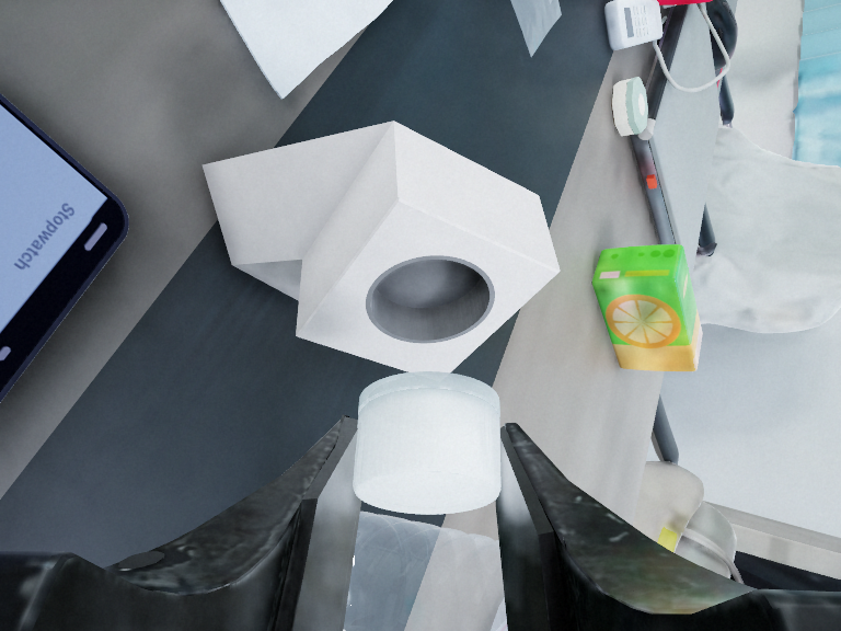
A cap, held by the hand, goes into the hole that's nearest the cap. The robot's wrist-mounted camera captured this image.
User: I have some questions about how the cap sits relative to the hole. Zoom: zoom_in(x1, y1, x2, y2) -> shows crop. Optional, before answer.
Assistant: zoom_in(200, 140, 620, 560)
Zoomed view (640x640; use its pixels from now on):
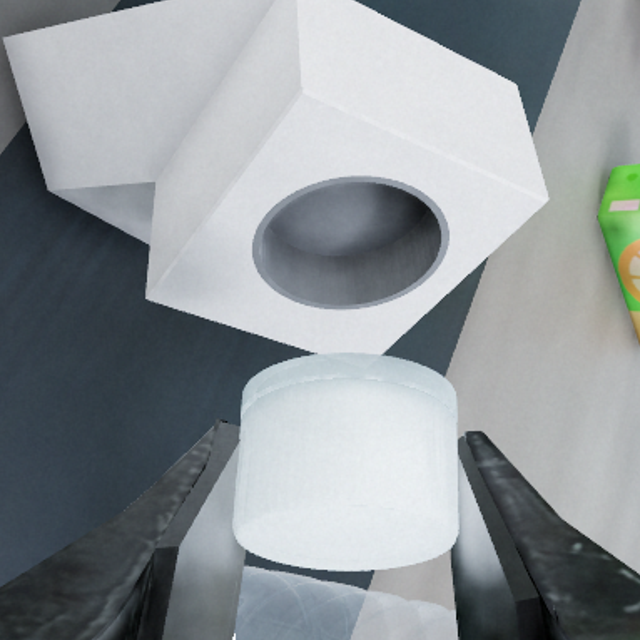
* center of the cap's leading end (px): [348, 402]
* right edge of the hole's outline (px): [443, 240]
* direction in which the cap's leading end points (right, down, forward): [0.03, -0.85, 0.53]
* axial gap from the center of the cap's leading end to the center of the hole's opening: 36.6 mm
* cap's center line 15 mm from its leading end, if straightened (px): [356, 494]
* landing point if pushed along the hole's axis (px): [334, 223]

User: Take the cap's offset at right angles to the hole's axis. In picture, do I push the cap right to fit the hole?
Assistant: Yes

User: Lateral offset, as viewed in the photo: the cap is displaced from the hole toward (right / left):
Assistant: Left

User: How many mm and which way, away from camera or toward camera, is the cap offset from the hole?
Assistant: 6.9 mm toward the camera.

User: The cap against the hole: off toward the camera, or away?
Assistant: toward the camera

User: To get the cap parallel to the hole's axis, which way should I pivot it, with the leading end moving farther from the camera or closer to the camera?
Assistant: farther

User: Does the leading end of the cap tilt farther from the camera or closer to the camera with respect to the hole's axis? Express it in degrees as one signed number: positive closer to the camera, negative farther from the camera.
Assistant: +8

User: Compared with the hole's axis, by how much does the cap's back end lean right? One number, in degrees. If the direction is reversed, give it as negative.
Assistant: -5

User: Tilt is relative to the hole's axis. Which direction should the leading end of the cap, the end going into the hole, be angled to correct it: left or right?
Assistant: left
